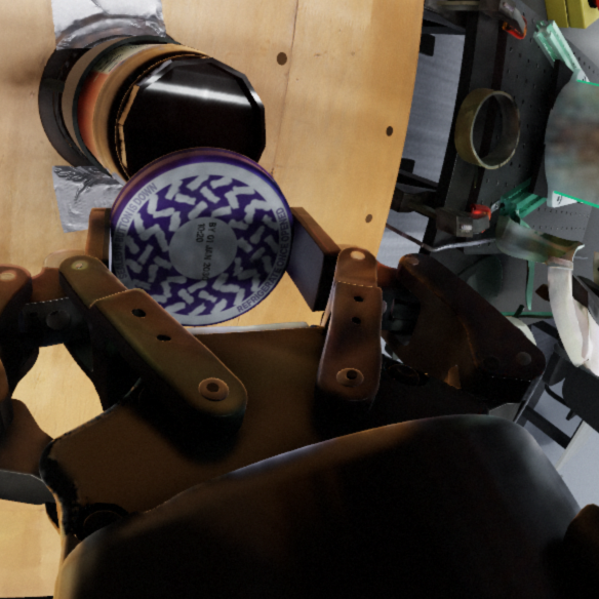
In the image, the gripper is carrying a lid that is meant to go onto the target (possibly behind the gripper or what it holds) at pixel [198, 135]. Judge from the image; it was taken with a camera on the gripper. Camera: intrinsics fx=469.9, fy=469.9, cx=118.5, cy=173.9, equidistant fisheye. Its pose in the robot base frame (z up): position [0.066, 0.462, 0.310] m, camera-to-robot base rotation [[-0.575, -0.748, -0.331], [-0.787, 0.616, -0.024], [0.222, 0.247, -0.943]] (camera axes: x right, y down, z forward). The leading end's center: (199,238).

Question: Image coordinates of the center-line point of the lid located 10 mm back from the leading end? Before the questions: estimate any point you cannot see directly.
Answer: (204,250)

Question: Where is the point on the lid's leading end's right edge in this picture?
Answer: (288,237)

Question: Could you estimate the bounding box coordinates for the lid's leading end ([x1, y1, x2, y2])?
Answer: [105, 146, 288, 315]

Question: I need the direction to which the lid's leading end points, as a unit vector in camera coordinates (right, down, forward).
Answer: [0.01, -0.31, 0.95]

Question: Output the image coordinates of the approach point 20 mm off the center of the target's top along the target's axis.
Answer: (220,145)

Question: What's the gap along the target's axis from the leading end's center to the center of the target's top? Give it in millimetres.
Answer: 20.5 mm

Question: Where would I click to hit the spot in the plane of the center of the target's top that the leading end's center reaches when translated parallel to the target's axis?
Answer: (180,219)

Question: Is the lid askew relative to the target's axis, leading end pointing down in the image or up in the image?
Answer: up

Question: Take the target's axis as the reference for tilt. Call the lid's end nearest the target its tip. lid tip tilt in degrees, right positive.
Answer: 13

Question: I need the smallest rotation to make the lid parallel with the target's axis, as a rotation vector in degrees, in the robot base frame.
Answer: [13, -5, 0]

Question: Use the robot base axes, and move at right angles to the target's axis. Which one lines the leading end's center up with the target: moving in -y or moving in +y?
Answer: -y

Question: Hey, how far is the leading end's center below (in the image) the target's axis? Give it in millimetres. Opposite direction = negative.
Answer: 33.1

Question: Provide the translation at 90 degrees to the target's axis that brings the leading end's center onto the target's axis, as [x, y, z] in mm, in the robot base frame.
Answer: [22.9, -24.7, 0.0]
